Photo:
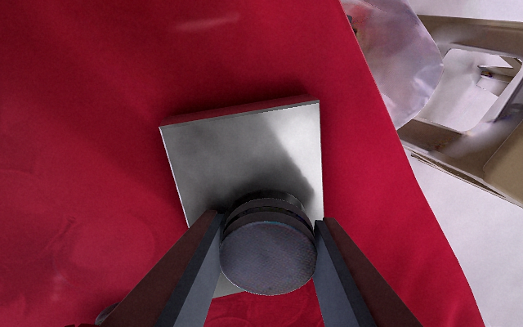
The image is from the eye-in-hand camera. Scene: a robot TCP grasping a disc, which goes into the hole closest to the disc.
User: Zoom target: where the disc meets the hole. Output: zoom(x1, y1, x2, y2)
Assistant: zoom(170, 150, 320, 300)
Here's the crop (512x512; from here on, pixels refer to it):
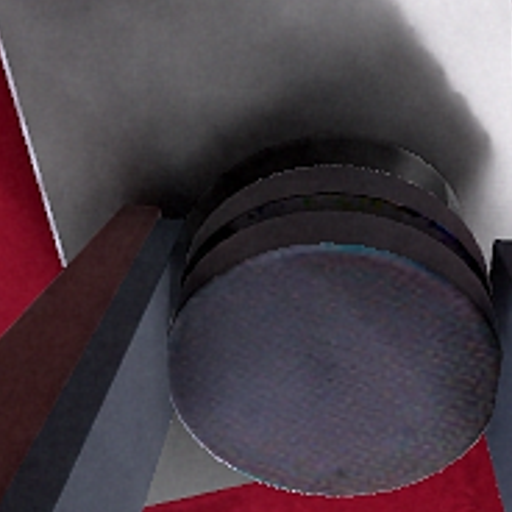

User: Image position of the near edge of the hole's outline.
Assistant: (286, 141)

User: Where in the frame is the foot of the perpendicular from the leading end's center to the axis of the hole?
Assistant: (331, 297)

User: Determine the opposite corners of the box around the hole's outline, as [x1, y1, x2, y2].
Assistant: [171, 134, 466, 382]

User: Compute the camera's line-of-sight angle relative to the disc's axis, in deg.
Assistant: 41°

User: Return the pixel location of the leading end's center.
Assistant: (335, 291)

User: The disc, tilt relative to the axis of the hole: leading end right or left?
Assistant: right

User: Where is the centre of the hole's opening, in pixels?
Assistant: (322, 265)

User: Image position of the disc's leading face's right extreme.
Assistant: (487, 267)

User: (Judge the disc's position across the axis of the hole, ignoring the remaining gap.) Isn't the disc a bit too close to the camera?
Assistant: Yes

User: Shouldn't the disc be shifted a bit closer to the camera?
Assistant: No
